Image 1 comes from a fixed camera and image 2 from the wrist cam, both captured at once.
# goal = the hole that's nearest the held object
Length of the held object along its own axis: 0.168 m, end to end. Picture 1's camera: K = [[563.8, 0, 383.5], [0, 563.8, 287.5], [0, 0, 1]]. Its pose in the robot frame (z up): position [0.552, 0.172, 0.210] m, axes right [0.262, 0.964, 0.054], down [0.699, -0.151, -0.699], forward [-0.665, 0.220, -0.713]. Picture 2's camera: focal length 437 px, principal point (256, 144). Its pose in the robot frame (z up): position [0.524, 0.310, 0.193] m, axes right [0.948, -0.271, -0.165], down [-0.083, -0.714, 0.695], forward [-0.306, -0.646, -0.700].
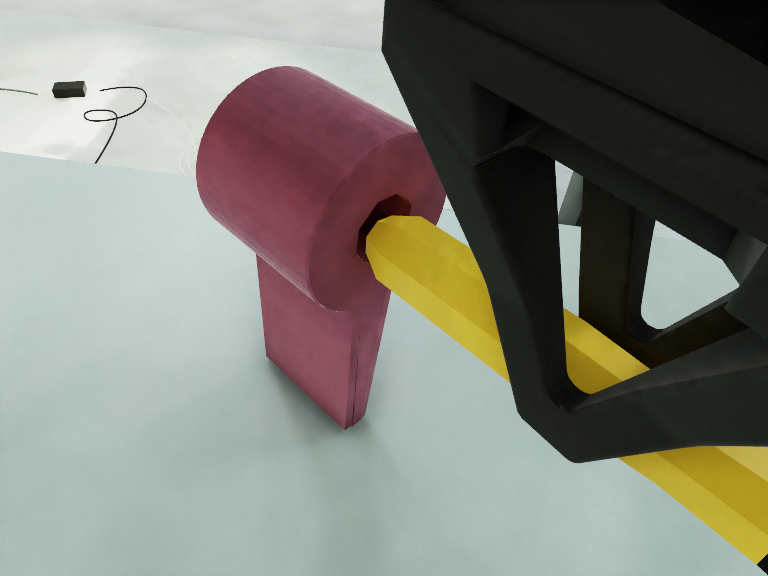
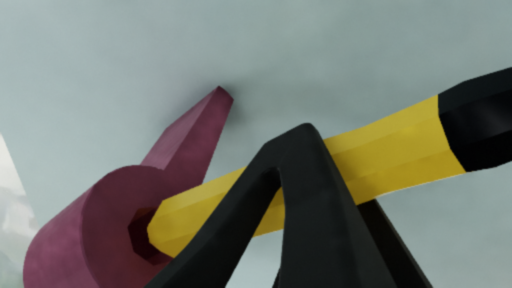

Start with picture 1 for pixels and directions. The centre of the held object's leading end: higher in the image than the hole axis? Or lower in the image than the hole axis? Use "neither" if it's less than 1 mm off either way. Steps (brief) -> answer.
Leading end at (383, 237), hole at (384, 228)
Gap along the axis ≈ 1.0 mm
Pushed straight in, it lands at (380, 235)
Its miss has a component of 7.6 px down in the image
Scale that way ≈ 4.0 px/mm
Offset = 7.6 / 4.0 = 1.9 mm
Answer: lower

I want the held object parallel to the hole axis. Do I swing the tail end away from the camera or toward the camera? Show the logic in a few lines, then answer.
Leading end at (383, 237)
50 mm back along its center line: (545, 351)
If it were straight, that would be at (553, 353)
The difference has a component of 5.5 px toward the camera
At about 0.94 px/mm, that's 5.5 / 0.94 = 5.9 mm
Its tail end leans asin(5.9 / 50) = 7° that way, so its leading end points away from the camera
Answer: away

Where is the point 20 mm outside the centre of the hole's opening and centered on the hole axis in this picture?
(445, 269)

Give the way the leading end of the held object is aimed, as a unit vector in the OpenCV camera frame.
[-0.65, -0.51, 0.56]

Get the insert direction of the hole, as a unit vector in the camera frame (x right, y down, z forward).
[-0.71, -0.53, 0.46]

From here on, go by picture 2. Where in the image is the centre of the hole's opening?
(155, 234)

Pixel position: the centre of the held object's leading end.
(162, 232)

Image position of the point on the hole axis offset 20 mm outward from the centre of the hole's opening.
(192, 213)

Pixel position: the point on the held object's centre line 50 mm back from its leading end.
(277, 193)

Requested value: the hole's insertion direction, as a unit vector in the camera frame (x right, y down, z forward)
[-0.68, 0.43, 0.59]

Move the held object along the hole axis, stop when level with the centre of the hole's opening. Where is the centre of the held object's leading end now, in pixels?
(160, 233)
